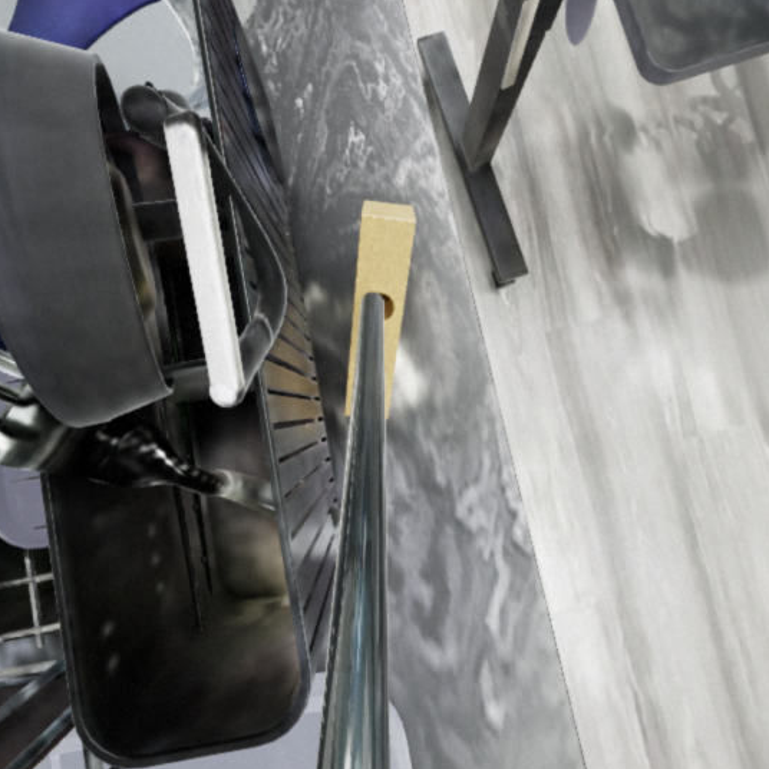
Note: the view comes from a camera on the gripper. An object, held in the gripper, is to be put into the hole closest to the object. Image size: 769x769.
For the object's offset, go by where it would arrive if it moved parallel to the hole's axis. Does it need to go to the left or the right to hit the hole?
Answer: right
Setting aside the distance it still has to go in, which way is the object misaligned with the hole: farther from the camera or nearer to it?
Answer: Nearer
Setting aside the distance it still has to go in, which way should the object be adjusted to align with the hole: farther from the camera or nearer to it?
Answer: Farther
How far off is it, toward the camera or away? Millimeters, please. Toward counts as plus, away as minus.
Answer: +3.3 mm
